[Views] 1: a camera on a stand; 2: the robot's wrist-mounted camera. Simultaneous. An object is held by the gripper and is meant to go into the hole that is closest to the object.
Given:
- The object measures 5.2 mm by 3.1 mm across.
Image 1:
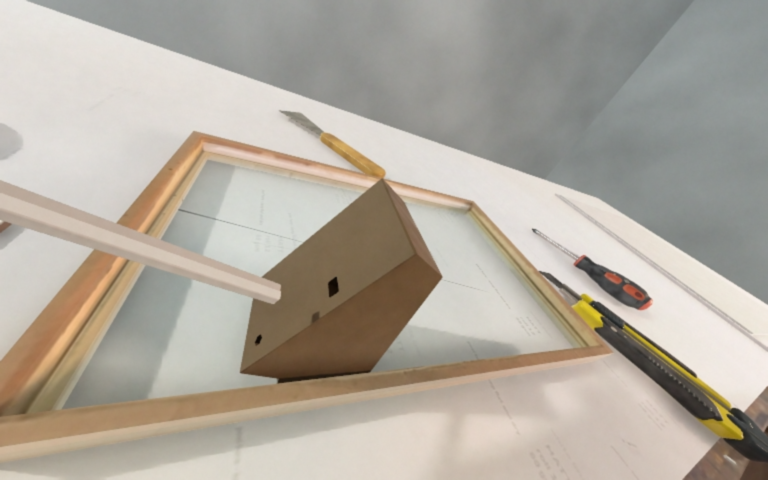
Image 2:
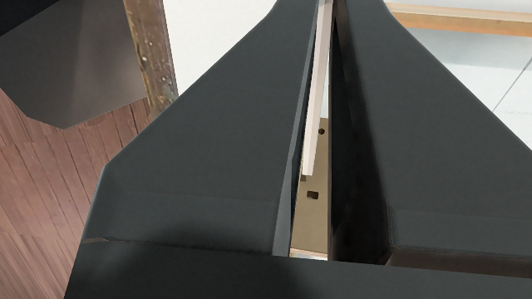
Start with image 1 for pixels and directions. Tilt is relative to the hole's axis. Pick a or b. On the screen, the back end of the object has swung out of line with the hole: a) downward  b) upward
a
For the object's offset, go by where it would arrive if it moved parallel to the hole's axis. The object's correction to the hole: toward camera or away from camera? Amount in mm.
Toward camera, 2 mm.
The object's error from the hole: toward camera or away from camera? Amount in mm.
Away from camera, 2 mm.
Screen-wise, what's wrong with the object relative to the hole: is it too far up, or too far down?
It's too far down on the screen.
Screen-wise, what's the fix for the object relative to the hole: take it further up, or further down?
Take it further up on the screen.
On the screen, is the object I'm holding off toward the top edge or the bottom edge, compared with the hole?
bottom
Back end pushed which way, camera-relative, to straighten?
Toward the camera.
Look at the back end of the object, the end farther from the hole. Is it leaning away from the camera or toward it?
Away
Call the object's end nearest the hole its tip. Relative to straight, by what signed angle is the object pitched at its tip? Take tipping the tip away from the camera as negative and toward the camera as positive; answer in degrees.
+2°
